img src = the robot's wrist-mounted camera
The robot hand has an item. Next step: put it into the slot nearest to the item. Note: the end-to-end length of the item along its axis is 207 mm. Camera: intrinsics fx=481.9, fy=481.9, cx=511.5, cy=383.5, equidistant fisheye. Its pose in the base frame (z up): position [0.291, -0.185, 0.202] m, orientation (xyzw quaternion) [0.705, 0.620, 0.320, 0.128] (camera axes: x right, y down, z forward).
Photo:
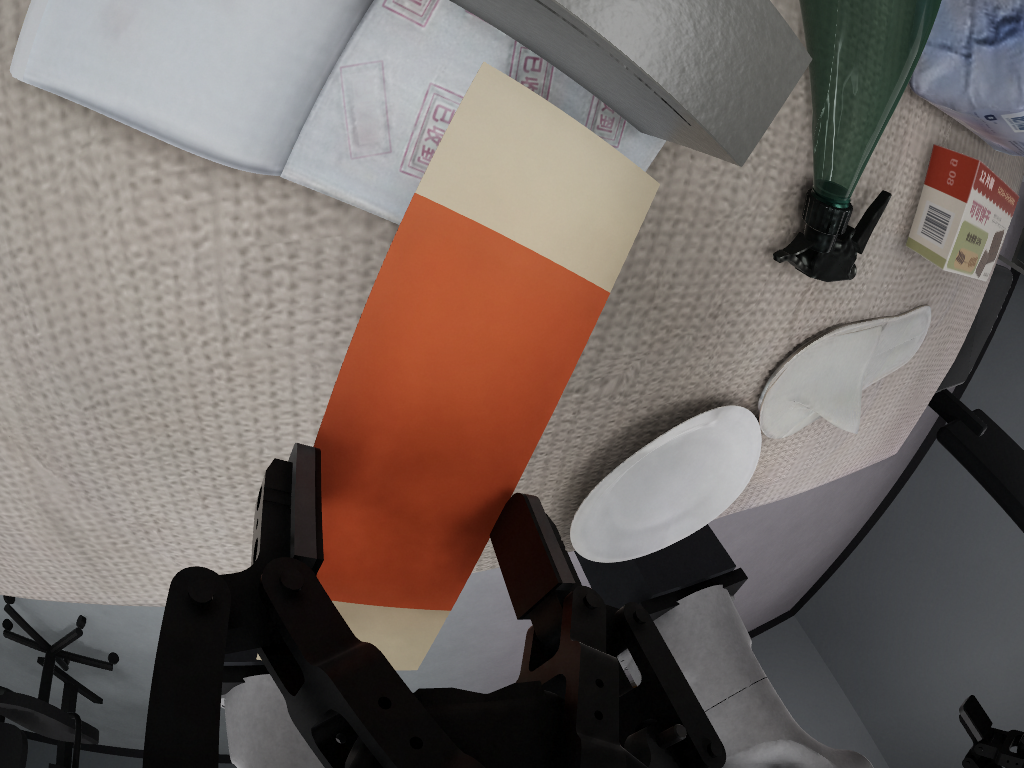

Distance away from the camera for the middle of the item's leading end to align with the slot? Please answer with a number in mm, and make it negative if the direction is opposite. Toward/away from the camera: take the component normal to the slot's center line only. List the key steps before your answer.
Leading end at [582, 125], slot at [619, 62]
Gap along the axis ≈ 24.6 mm
Pushed straight in, it lands at [627, 59]
Its miss has a component of 6.4 px nearer to the camera
Scale that way ≈ 0.94 px/mm
Offset = 6.4 / 0.94 = 6.8 mm
So: 6.8
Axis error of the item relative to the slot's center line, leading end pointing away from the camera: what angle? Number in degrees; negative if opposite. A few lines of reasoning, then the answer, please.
If it were straight, the item would be seen about 82° from end-on
It's seen about 69° from end-on
Its tail end leans 82 - 69 = 13° nearer to the camera, so its leading end points further from the camera
So: 13
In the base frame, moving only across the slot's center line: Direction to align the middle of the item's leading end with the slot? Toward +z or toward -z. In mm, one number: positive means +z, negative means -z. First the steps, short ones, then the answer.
Move to the right ≈ -1.5 mm, along [0.52, 0.75, 0.41]
Move further from the camera ≈ 6.9 mm, along [0.23, 0.34, -0.91]
z: -1.5 × 0.41 + 6.9 × -0.91 = -6.9 mm
So: -6.9
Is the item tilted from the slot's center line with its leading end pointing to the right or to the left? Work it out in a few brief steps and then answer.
Leading end at [582, 125]
50 mm back along its center line: [508, 280]
If it were straight, that would be at [491, 267]
The difference has a component of 20.1 px to the right
At about 3.47 px/mm, that's 20.1 / 3.47 = 5.8 mm
Its tail end leans asin(5.8 / 50) = 7° that way, so its leading end points to the left
So: Left
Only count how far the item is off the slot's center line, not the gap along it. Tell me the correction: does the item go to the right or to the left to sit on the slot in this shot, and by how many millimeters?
To the left, 1.5 millimeters
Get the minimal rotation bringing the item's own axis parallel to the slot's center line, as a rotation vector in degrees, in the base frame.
[9, 12, -1]
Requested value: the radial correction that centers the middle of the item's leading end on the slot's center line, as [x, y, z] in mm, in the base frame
[0.8, 1.2, -6.9]
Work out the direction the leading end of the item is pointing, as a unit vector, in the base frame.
[-0.80, 0.54, -0.26]
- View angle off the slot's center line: 73°
